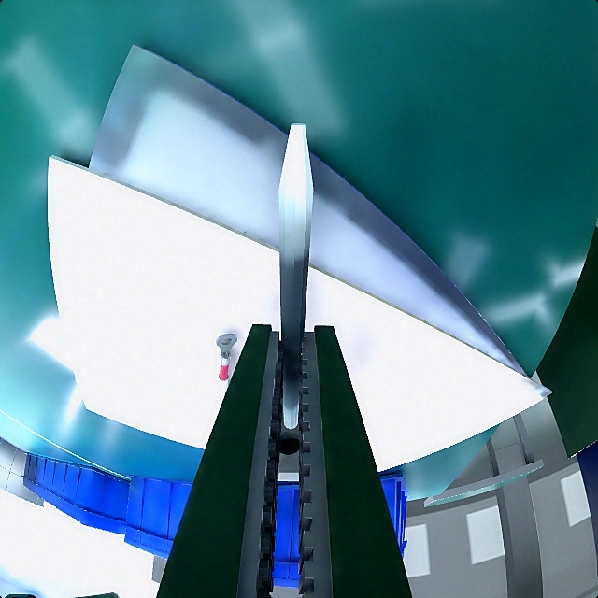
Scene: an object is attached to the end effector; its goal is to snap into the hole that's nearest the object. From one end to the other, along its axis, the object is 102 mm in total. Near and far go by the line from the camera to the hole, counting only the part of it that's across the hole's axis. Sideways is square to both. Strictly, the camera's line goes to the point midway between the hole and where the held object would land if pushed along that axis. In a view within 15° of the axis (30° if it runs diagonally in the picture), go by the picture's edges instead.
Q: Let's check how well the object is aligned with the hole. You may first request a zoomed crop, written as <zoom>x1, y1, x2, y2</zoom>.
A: <zoom>250, 390, 350, 490</zoom>
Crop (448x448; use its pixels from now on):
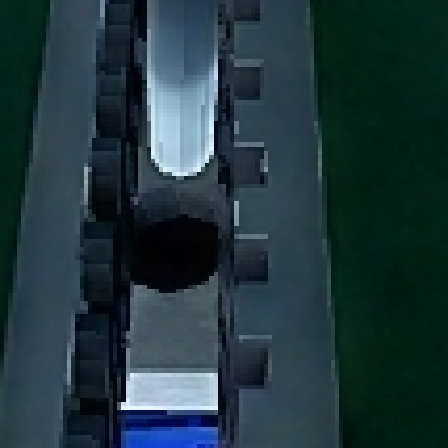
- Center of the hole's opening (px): [170, 238]
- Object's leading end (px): [181, 152]
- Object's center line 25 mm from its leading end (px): [183, 26]
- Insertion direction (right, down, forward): [0.09, 0.71, 0.70]
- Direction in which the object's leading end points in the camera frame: [-0.03, 0.72, 0.69]
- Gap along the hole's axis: 14.8 mm
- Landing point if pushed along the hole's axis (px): [199, 203]
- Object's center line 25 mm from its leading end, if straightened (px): [139, 30]
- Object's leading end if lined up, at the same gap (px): [149, 190]

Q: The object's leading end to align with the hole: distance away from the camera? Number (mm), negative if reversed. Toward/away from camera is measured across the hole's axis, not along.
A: -2.4

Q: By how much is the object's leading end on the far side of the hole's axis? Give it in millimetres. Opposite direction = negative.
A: 2.4

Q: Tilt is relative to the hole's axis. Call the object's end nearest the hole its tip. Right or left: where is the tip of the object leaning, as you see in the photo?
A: left

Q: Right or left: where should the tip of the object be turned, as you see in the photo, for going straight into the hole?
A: right
